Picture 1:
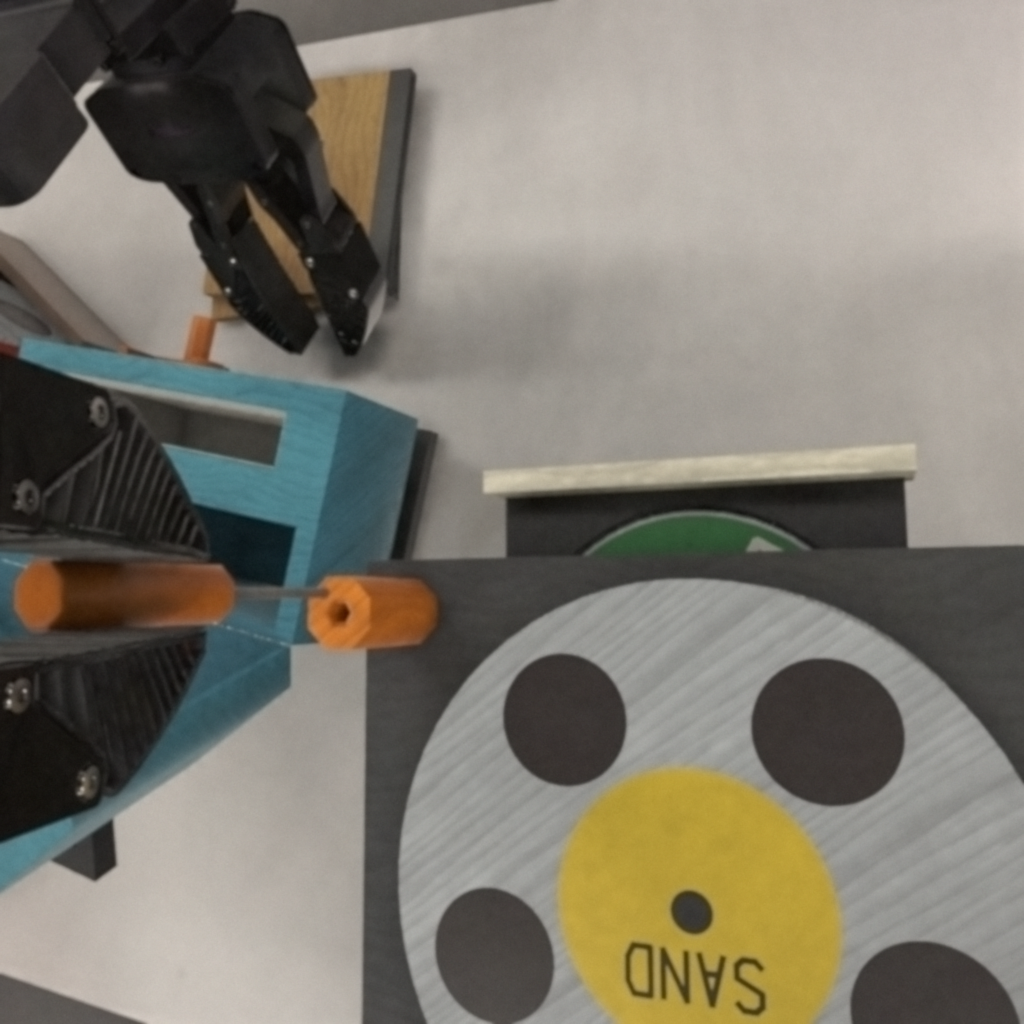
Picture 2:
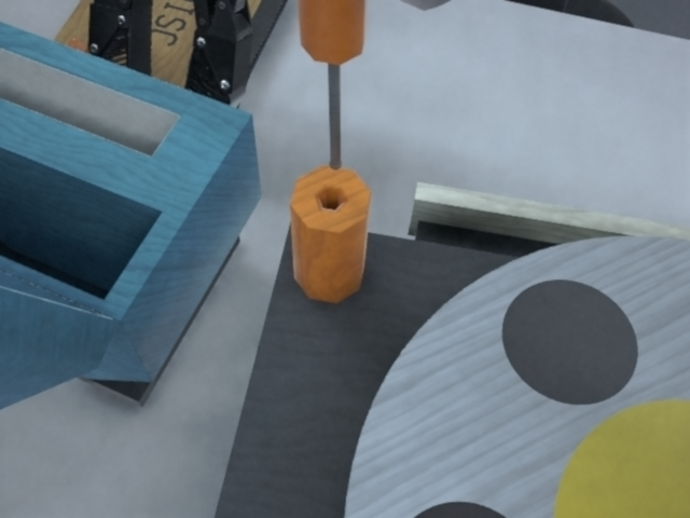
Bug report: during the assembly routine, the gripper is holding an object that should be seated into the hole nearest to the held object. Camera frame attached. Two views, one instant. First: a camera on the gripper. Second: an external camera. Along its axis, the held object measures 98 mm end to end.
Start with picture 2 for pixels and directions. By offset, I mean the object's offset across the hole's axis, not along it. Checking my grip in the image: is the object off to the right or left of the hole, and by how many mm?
Right, 1 mm
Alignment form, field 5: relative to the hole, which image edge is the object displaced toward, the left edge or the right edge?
Right edge
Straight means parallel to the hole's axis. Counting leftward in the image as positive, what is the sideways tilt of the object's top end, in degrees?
2°
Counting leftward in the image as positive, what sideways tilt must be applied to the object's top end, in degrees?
-2°
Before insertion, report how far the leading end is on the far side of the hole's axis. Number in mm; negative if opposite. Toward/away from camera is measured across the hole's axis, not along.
6
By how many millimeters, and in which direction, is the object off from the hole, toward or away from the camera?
6 mm away from the camera
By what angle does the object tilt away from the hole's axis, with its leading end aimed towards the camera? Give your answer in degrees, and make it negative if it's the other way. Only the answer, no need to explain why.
-1
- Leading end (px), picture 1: [327, 592]
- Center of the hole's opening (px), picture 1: [338, 612]
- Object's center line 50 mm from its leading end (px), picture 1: [208, 593]
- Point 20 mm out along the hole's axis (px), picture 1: [299, 613]
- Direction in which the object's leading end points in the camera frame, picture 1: [0.40, 0.08, 0.92]
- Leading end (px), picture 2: [335, 167]
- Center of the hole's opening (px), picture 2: [330, 197]
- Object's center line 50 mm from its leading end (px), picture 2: [333, 37]
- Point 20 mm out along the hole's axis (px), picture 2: [331, 155]
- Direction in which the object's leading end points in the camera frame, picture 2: [0.00, 0.48, 0.88]
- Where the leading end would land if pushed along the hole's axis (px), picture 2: [335, 180]
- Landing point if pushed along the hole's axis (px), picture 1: [339, 593]
